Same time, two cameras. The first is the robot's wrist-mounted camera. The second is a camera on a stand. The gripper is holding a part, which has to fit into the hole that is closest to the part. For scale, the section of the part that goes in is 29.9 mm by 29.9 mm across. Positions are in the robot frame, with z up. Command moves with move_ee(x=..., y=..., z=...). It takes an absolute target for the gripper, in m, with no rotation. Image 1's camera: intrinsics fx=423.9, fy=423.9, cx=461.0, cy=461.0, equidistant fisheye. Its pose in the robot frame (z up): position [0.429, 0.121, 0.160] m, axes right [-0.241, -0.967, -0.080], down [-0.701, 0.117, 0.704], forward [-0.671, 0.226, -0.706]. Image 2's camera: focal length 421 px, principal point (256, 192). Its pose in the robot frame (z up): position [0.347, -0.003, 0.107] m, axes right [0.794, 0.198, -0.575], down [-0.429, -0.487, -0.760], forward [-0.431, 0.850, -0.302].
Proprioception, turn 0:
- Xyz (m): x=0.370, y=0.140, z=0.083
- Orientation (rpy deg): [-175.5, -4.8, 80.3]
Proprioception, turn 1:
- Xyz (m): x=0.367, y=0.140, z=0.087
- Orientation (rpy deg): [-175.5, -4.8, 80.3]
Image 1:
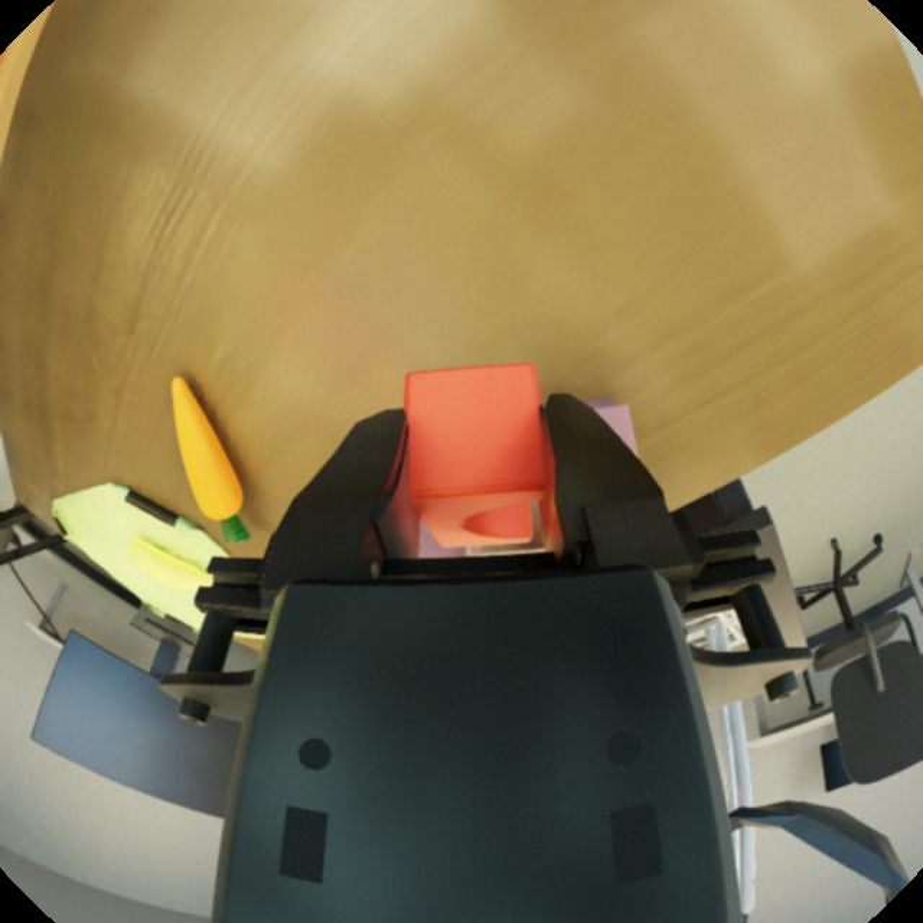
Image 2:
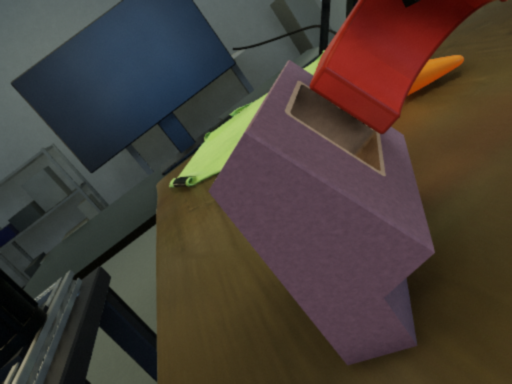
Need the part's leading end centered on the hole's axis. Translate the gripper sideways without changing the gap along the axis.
move_ee(x=0.367, y=0.129, z=0.086)
